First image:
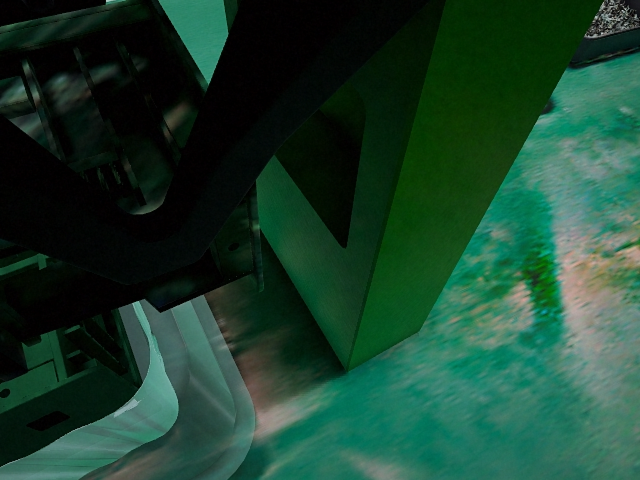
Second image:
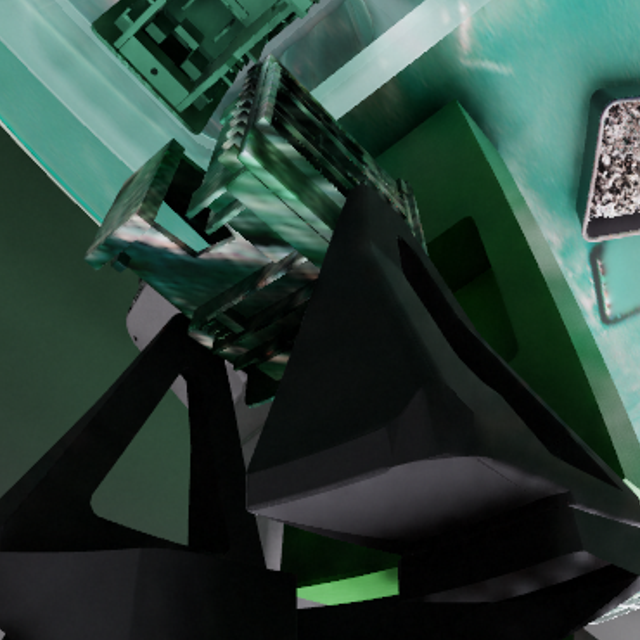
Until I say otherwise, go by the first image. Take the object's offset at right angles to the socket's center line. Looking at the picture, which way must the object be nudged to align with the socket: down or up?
Up
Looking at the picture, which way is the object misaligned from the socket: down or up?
Down
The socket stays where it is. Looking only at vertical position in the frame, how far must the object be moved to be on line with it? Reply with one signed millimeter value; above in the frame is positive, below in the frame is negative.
+1.7 mm
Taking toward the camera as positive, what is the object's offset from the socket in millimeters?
4.8 mm
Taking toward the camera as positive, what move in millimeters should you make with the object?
-4.8 mm
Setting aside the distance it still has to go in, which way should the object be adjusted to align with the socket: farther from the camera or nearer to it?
Farther
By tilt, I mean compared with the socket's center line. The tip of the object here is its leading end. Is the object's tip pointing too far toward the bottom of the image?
Yes
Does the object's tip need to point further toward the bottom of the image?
No
